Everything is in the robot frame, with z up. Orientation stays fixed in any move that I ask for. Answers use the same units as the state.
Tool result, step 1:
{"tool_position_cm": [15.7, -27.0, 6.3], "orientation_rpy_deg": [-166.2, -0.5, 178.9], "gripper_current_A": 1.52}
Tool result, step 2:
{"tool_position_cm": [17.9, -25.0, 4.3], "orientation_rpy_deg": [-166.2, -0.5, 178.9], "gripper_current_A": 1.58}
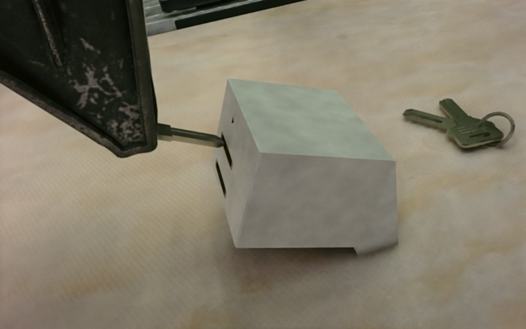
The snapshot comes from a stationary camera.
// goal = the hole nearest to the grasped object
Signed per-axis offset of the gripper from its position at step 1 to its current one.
[2.2, 2.0, -2.0]

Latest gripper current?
1.58 A
